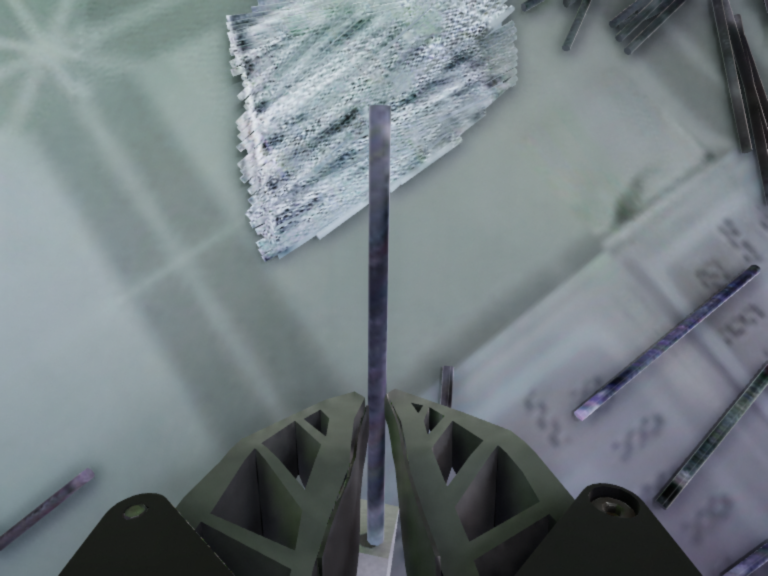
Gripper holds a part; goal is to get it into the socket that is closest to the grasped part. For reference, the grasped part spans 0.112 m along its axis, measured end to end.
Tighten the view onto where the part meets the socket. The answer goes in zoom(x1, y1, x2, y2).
zoom(240, 376, 440, 576)
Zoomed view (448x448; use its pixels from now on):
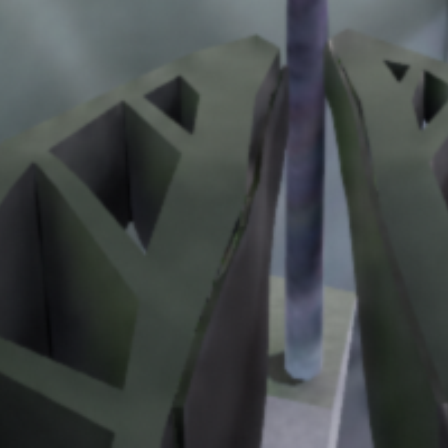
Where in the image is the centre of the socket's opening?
(288, 368)
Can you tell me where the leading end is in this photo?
(303, 365)
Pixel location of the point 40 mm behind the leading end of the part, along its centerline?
(306, 76)
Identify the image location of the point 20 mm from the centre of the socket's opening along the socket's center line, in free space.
(307, 220)
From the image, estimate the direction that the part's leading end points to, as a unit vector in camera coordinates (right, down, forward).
[-0.01, 0.96, 0.28]
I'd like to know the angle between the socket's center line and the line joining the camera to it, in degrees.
55.1 deg
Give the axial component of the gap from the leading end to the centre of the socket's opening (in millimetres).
2.6 mm
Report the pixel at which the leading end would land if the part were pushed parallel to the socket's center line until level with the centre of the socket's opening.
(301, 384)
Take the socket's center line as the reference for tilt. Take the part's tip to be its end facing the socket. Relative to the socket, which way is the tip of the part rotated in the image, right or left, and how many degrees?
Right, 5.7 degrees
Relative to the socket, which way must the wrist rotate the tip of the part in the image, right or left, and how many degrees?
Left, 5.7 degrees
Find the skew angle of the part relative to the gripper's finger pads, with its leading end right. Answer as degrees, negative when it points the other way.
-1.4
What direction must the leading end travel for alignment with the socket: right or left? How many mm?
left, 1.9 mm
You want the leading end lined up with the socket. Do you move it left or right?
left
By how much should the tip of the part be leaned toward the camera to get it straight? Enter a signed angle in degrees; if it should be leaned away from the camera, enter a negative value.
9.1°
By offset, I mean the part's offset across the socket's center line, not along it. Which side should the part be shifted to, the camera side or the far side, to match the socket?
The far side, 2.7 mm.
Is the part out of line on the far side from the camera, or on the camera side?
On the camera side, 2.7 mm.
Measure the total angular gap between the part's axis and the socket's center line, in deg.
10.8 deg
